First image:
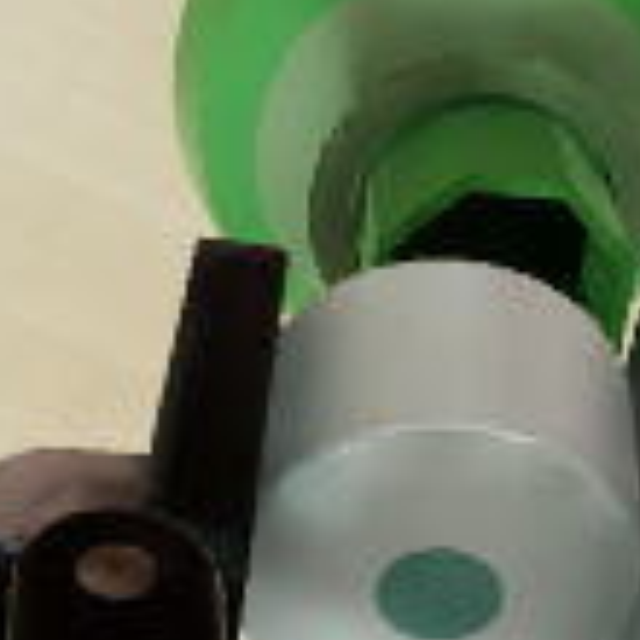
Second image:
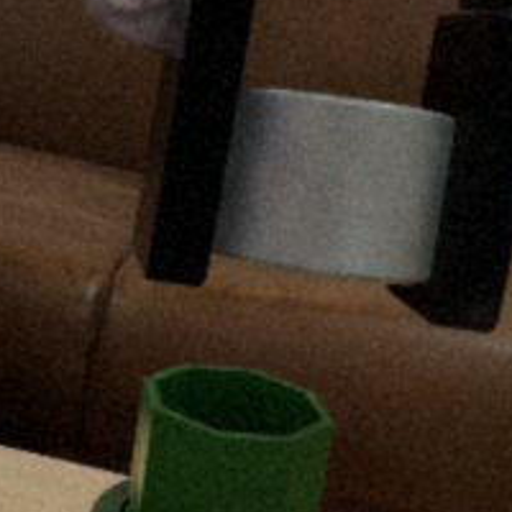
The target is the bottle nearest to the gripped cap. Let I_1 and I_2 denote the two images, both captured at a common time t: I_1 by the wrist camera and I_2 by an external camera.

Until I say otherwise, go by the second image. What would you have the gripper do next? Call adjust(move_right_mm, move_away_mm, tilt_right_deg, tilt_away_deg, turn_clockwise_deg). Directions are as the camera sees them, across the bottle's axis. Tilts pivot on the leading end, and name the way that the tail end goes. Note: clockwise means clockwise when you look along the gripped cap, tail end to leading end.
adjust(-5.8, -3.2, 0, -11, 0)
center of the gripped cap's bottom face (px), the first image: (441, 413)
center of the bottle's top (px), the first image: (501, 301)
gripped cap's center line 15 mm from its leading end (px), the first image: (439, 541)
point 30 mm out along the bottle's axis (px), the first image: (540, 475)
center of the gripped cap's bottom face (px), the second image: (305, 263)
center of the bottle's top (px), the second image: (236, 399)
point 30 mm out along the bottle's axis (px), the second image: (270, 174)
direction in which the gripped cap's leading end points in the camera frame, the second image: [-0.14, 0.99, 0.07]
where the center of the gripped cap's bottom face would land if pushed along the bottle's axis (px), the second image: (282, 399)
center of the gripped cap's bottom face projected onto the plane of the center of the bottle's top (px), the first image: (426, 310)
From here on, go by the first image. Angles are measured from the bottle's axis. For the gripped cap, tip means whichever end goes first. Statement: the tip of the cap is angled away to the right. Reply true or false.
true
